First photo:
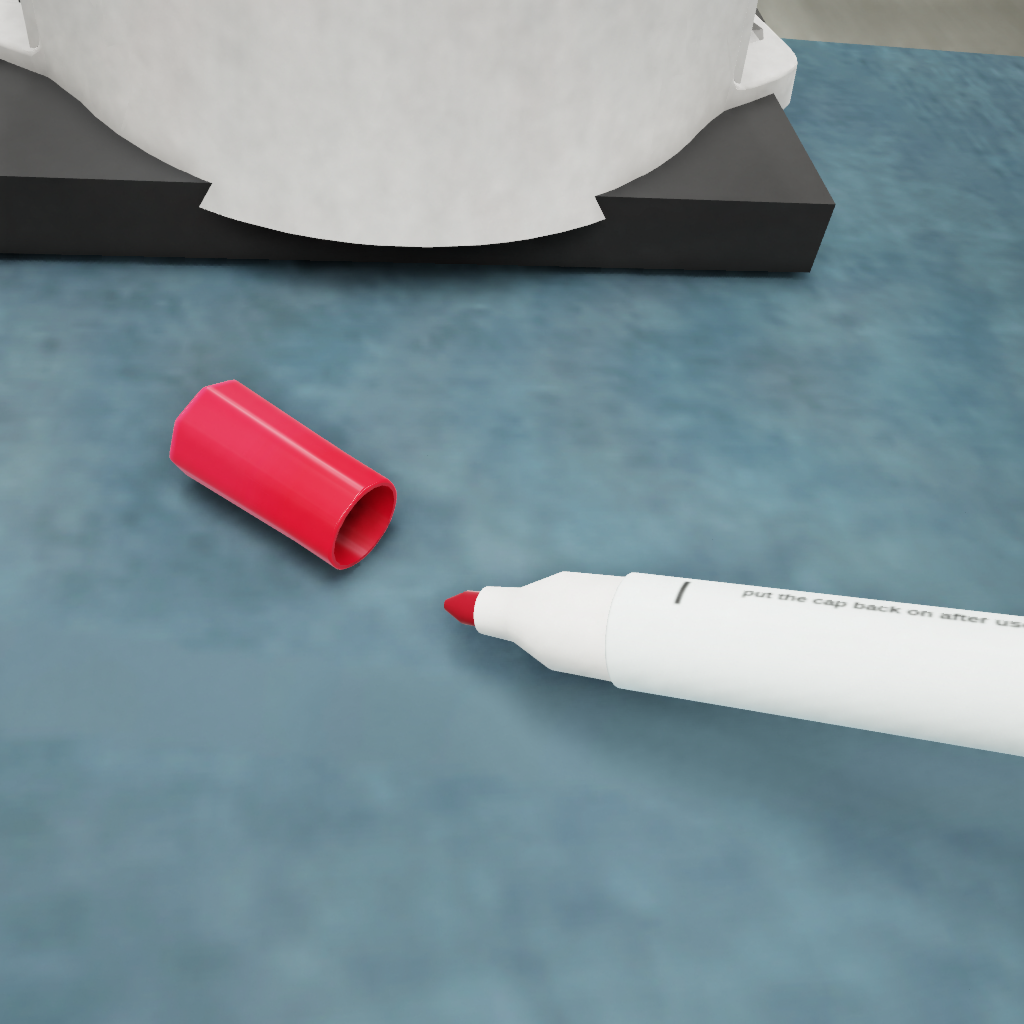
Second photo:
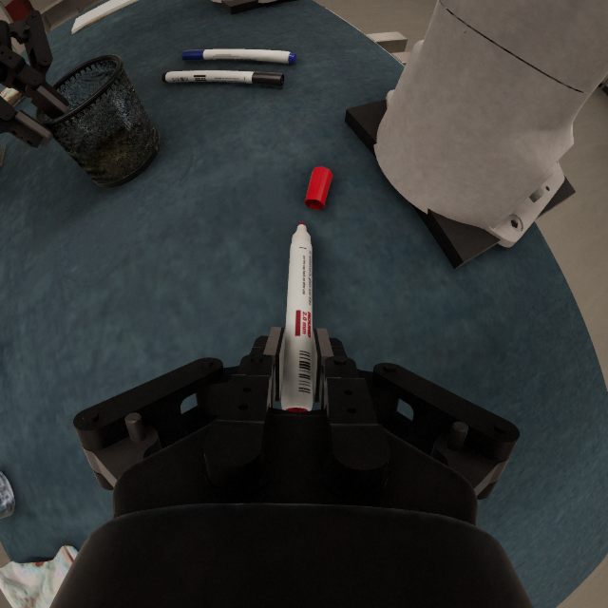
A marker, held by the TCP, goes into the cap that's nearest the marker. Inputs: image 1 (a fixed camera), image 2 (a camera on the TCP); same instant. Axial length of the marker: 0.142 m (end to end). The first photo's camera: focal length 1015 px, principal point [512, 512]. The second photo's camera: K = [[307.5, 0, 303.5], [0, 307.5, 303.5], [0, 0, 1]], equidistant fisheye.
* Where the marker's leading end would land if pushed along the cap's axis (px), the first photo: [341, 536]
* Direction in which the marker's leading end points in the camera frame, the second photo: [0.01, -0.82, 0.58]
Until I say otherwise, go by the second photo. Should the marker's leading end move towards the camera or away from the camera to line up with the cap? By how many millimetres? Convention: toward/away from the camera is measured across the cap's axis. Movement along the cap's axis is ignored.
1.6 mm away
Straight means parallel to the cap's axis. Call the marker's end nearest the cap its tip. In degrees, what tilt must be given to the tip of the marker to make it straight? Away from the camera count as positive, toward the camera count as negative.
-23.4°
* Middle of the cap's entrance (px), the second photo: [314, 204]
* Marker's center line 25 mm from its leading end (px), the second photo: [301, 246]
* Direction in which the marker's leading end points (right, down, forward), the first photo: [-0.89, -0.08, 0.45]
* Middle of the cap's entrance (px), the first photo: [364, 525]
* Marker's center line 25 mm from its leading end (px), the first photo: [618, 628]
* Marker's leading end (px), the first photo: [446, 604]
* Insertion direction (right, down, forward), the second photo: [0.23, -0.95, 0.23]
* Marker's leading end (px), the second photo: [301, 222]
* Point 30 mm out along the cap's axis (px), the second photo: [305, 238]
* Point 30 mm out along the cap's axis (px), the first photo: [532, 632]
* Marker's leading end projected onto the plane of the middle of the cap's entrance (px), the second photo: [307, 201]
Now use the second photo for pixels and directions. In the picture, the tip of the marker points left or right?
left
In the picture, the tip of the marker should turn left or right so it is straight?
right
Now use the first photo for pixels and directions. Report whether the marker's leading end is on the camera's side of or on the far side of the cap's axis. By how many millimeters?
4.6 mm to the camera's side
